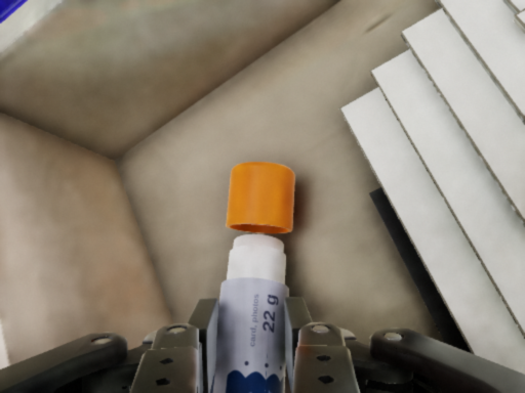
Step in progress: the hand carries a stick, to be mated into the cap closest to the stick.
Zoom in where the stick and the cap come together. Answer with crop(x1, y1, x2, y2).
crop(170, 183, 380, 393)
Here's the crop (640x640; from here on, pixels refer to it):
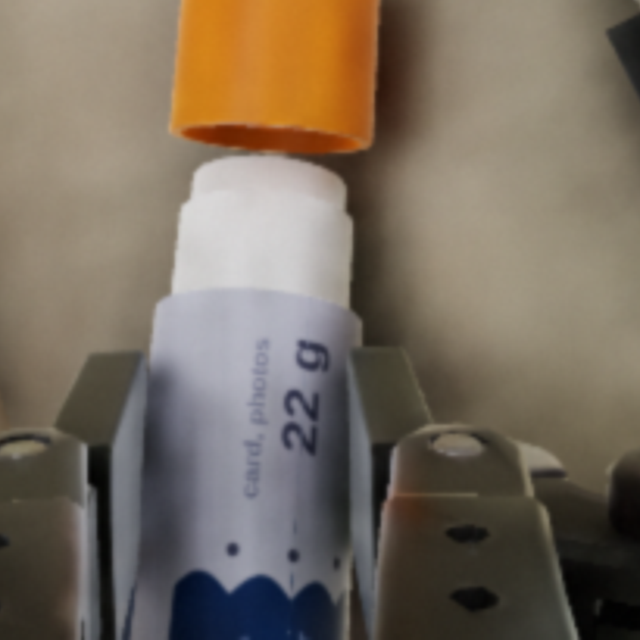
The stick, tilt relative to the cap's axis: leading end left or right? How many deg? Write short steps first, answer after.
Leading end at (269, 184)
50 mm back along its center line: (237, 582)
If it were straight, that would be at (243, 576)
The difference has a component of 5.4 px left
At about 8.15 px/mm, that's 5.4 / 8.15 = 0.7 mm
Its back end leans asin(0.7 / 50) = 1° that way, so its leading end points right
=> Right, 1 degree
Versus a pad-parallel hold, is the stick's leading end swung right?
Yes
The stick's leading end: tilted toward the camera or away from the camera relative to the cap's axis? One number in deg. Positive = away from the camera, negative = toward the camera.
15
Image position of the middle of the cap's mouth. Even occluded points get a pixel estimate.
(270, 139)
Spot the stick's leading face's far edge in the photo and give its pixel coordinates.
(267, 210)
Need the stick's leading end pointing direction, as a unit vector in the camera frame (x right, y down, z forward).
[0.07, -0.89, 0.45]
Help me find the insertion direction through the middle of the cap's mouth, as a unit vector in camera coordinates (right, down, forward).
[0.07, -0.98, 0.21]
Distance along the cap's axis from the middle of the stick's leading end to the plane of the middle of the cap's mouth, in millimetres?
5.5 mm
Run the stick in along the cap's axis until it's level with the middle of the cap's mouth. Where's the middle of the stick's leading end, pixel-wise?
(272, 144)
